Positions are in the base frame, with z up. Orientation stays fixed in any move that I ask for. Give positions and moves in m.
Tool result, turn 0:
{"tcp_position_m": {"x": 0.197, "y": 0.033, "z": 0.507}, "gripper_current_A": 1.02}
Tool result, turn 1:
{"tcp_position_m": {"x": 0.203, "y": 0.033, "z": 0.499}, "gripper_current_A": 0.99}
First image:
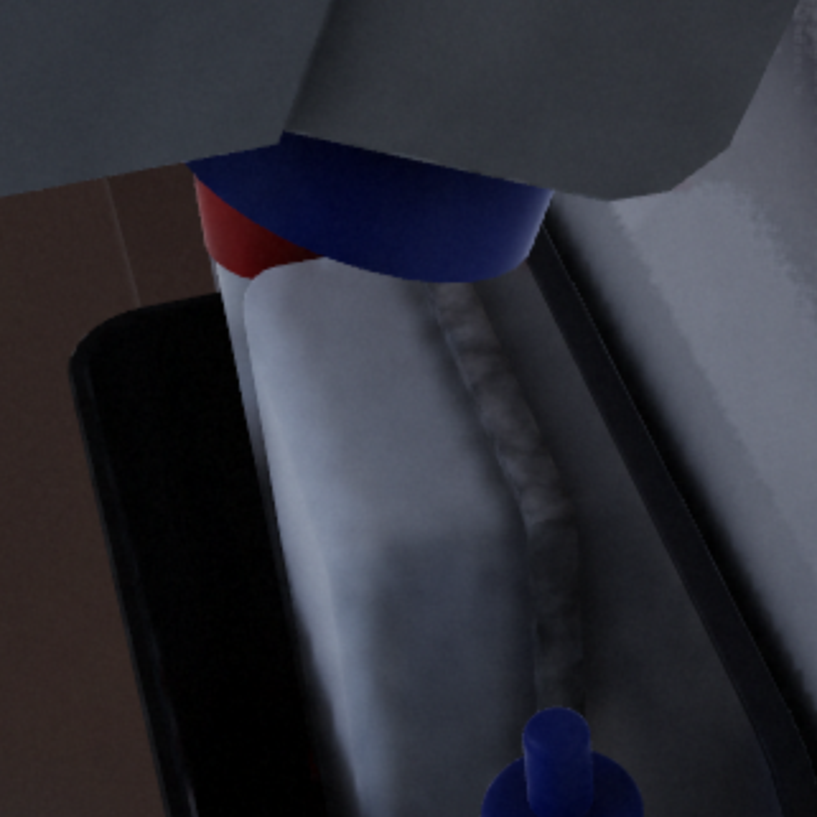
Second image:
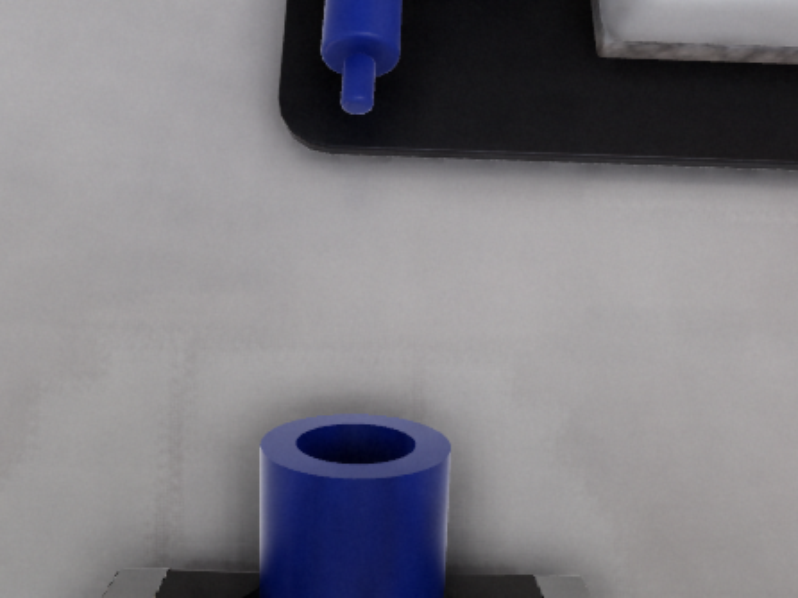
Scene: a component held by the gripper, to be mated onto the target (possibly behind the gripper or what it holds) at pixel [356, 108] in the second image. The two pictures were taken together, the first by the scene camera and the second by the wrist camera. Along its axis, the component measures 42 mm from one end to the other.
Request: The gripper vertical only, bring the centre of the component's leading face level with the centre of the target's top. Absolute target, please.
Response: {"x": 0.203, "y": 0.033, "z": 0.456}
